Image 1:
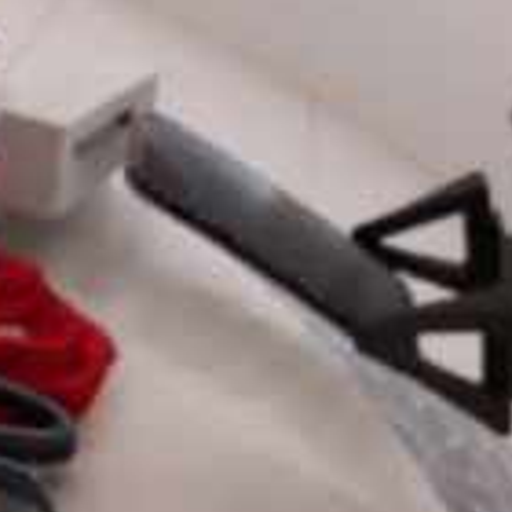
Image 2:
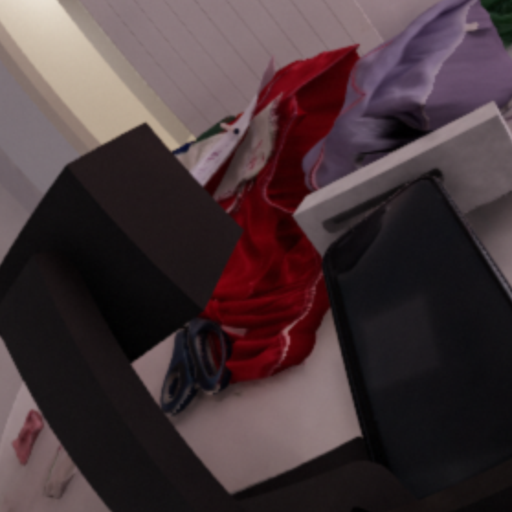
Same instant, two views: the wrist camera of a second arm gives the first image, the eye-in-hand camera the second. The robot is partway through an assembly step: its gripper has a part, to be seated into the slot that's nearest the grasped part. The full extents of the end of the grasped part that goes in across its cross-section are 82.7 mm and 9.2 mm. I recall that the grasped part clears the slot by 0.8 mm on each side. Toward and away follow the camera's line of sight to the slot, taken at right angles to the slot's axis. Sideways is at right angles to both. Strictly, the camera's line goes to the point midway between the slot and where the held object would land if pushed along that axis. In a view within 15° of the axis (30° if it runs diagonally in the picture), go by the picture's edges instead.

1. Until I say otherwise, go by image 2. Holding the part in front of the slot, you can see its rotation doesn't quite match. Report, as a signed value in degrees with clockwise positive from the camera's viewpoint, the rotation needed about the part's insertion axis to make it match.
+6 degrees
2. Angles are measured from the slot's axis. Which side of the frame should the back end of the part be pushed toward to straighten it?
Left
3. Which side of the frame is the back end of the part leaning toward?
Right
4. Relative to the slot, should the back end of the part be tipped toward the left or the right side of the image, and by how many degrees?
Toward the left side, 26 degrees
